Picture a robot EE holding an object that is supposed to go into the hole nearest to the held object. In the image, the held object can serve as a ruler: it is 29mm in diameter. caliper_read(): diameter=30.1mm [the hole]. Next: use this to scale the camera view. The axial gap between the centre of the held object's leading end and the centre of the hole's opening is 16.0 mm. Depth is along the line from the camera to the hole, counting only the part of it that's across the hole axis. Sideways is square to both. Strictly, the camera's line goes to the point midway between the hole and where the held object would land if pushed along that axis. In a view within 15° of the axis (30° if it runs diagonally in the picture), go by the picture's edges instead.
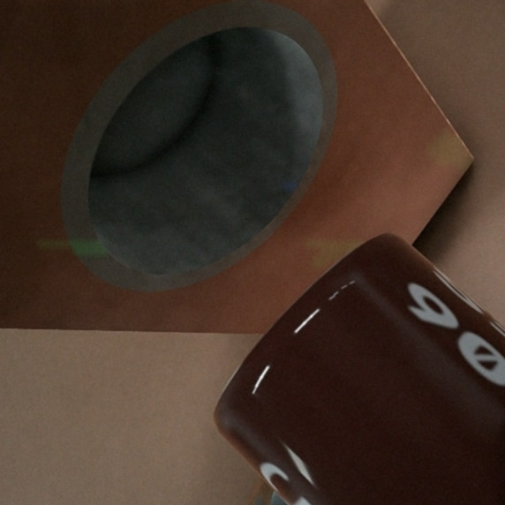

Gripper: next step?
Tilt the object's rear end 13 degrees to the near side, pivoting on its leading end. Move the object 7.3 mm toward the top of the picture and 9.8 mm to the near side. Then push it straight in.
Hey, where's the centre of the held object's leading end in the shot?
[306, 324]
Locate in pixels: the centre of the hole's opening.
[222, 163]
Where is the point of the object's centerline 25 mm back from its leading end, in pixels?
[477, 486]
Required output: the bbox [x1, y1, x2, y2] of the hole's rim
[88, 26, 322, 274]
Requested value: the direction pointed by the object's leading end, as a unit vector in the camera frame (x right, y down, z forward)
[-0.73, -0.65, 0.19]
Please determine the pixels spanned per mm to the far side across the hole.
6.1
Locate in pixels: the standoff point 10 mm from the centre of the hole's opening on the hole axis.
[283, 213]
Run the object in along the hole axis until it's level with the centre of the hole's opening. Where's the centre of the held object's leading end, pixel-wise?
[219, 243]
